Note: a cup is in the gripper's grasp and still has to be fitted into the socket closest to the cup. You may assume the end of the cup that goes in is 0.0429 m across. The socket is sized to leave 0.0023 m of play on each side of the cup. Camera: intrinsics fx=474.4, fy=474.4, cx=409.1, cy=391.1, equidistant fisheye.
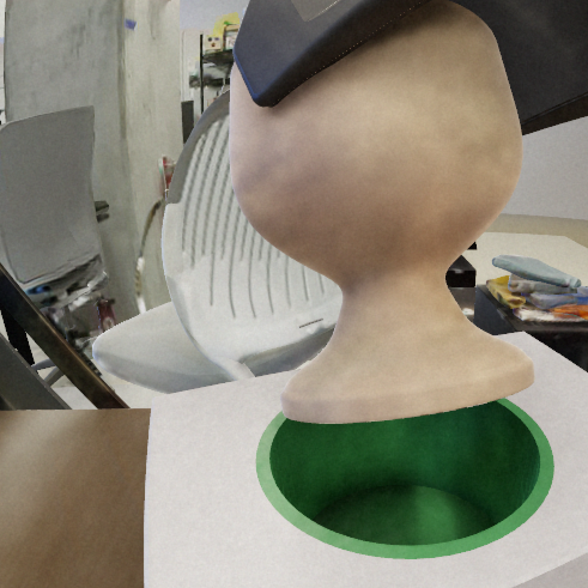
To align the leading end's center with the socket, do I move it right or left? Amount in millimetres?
0.4 mm left

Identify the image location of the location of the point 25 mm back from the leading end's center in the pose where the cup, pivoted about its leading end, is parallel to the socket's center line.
(411, 241)

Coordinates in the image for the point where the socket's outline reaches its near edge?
(402, 545)

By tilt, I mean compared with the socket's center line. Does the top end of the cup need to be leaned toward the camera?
Yes

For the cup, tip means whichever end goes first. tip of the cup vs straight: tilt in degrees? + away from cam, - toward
-22°

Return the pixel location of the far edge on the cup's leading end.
(414, 378)

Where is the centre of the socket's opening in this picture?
(405, 442)

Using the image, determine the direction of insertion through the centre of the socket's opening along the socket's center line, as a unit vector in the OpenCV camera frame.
[-0.02, 0.87, 0.50]

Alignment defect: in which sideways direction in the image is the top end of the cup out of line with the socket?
Left

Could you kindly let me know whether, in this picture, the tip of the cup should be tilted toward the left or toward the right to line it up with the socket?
The tip should be tilted toward the left.

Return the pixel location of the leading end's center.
(408, 394)

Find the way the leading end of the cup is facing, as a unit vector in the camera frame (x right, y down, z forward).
[0.13, 0.98, 0.14]

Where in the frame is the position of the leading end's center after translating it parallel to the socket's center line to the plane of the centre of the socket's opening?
(407, 443)

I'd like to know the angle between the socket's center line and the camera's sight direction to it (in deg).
54

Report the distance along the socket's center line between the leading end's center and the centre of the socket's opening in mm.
9.9 mm

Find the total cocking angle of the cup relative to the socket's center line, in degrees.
24
